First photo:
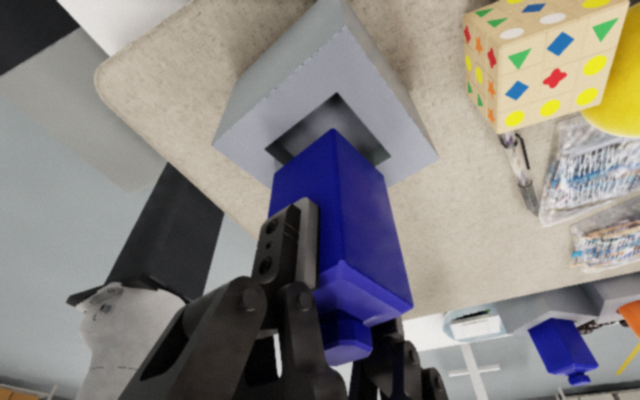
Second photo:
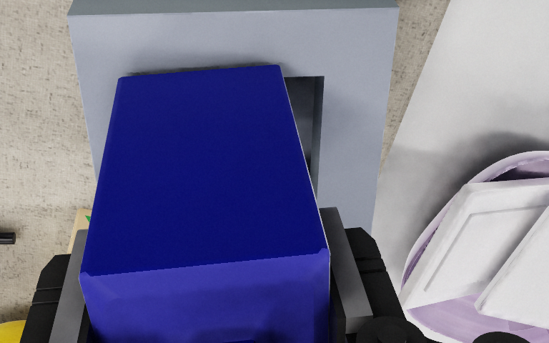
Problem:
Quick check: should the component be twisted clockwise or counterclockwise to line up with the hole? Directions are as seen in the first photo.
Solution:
clockwise
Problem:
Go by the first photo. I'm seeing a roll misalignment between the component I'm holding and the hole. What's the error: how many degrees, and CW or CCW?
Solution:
2.8° CCW
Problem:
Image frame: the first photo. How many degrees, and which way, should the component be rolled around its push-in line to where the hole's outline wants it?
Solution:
2.8° clockwise.
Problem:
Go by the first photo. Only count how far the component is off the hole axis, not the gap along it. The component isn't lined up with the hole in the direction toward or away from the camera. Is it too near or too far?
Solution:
Too far
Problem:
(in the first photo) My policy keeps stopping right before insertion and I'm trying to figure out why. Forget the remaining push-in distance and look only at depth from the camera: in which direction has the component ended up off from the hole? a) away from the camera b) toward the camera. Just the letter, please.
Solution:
a
